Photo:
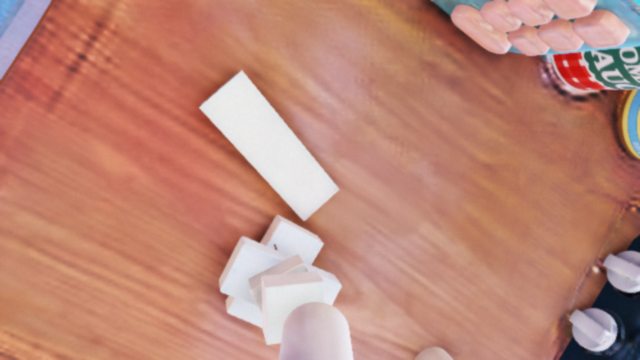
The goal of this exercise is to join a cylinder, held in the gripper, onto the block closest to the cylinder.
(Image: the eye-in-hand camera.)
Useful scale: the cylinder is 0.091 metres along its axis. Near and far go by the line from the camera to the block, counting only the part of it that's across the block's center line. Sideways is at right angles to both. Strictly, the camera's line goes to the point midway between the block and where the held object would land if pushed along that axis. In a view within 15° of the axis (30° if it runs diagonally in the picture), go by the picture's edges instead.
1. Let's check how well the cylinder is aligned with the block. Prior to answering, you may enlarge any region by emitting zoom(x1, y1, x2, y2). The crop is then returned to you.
zoom(220, 190, 390, 360)
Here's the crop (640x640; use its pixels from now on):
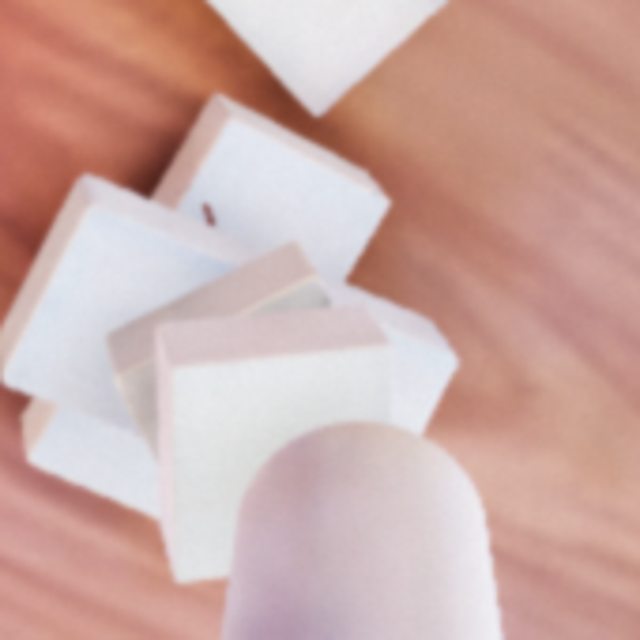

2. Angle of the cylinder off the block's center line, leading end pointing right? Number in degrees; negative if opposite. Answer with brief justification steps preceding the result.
Leading end at (361, 533)
10 mm back along its center line: (360, 579)
If it were straight, that would be at (382, 577)
The difference has a component of 21.3 px left
At about 8.81 px/mm, that's 21.3 / 8.81 = 2.4 mm
Its rear end leans asin(2.4 / 10) = 14° that way, so its leading end points right
=> 14

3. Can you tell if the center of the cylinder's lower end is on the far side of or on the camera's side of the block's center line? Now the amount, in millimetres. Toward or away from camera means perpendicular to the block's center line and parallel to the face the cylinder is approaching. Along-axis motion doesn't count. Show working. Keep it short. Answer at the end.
Leading end at (361, 533), block at (285, 464)
Gap along the axis ≈ 15.3 mm
Pushed straight on, it lands at (332, 473)
Its miss has a component of 29.5 px away from the camera
Scale that way ≈ 6.94 px/mm
Offset = 29.5 / 6.94 = 4.3 mm
=> 4.3 mm to the far side

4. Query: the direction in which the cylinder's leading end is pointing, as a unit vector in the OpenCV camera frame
[0.00, -0.21, 0.98]

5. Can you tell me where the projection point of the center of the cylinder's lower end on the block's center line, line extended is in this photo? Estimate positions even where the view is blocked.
(311, 524)
